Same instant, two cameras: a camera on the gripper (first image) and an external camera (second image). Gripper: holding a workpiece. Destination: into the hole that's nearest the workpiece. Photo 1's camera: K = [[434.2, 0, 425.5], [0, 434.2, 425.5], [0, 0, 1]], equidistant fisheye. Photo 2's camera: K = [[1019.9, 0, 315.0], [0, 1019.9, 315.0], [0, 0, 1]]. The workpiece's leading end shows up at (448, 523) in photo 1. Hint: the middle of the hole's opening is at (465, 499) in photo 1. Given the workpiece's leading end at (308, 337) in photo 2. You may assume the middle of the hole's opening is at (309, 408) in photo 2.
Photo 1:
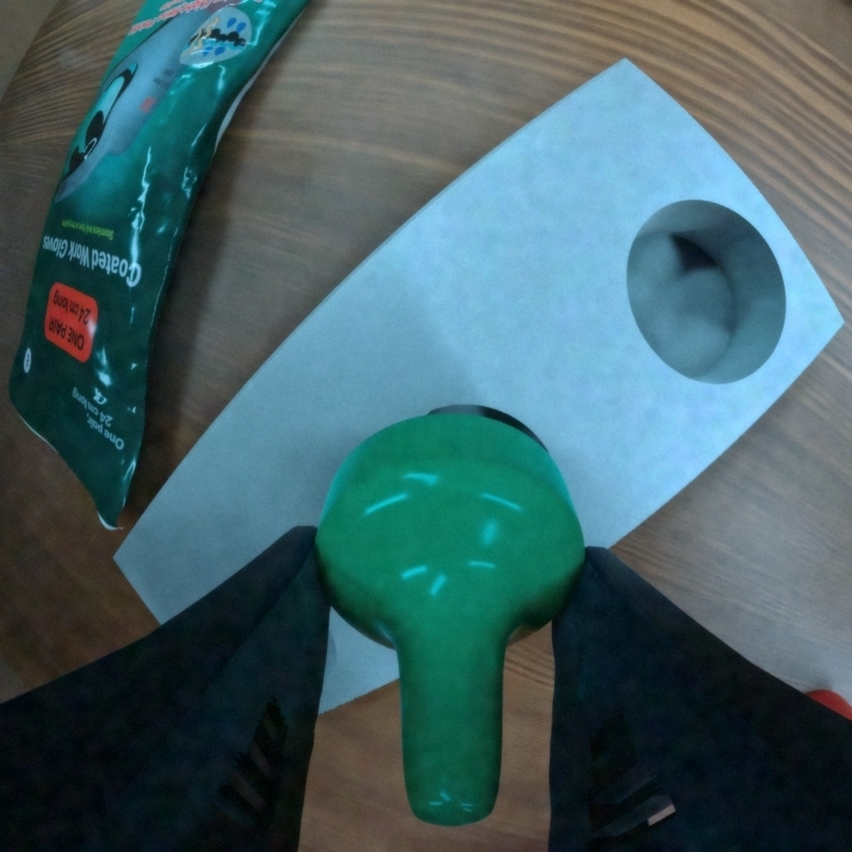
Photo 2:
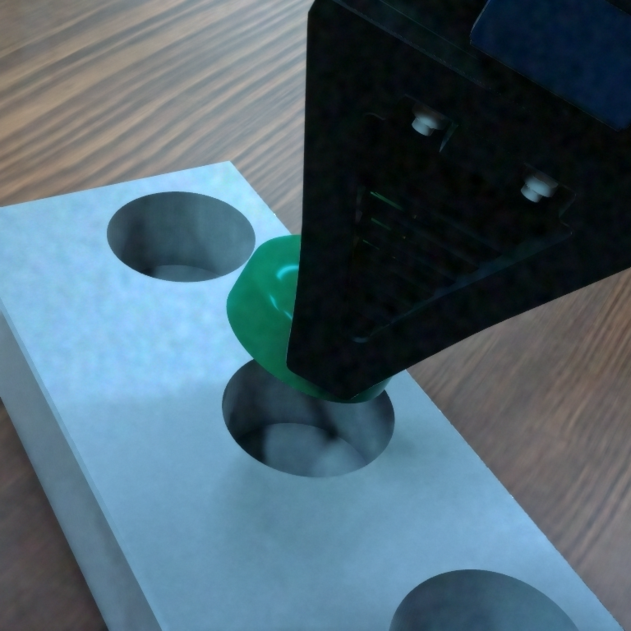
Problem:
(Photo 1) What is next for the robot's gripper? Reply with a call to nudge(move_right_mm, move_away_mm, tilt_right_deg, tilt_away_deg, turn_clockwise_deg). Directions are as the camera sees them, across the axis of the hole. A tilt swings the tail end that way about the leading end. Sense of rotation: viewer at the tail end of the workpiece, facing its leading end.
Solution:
nudge(1.3, 2.6, -14, -15, 0)
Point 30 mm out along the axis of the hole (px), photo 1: (443, 556)
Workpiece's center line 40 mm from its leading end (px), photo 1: (450, 756)
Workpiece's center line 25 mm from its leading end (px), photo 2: (362, 253)
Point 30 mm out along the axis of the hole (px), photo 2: (325, 316)
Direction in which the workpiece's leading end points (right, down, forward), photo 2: [-0.46, 0.72, 0.52]
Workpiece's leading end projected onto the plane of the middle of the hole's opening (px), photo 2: (297, 407)
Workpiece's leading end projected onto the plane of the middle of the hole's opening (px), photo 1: (463, 486)
